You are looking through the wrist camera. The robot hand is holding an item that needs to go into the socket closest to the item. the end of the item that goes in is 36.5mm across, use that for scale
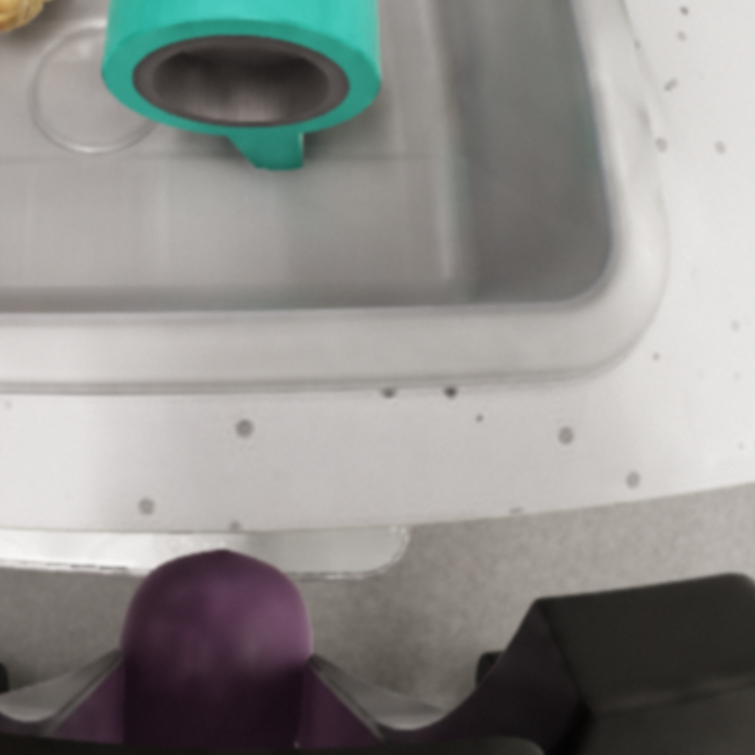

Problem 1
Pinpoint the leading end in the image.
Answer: (224, 548)

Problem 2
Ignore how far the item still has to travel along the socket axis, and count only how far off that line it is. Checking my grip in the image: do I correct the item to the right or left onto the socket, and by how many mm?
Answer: Left, 1.8 mm

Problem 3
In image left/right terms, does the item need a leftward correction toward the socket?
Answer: Yes

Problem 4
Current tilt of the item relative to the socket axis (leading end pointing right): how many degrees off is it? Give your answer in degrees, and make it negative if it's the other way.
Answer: 1

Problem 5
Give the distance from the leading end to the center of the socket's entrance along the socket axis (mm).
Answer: 96.4 mm

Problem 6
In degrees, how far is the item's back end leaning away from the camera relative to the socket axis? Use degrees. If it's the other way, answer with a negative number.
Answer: -2

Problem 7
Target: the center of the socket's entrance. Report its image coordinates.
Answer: (240, 86)

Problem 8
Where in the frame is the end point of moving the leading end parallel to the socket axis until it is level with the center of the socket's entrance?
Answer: (249, 83)
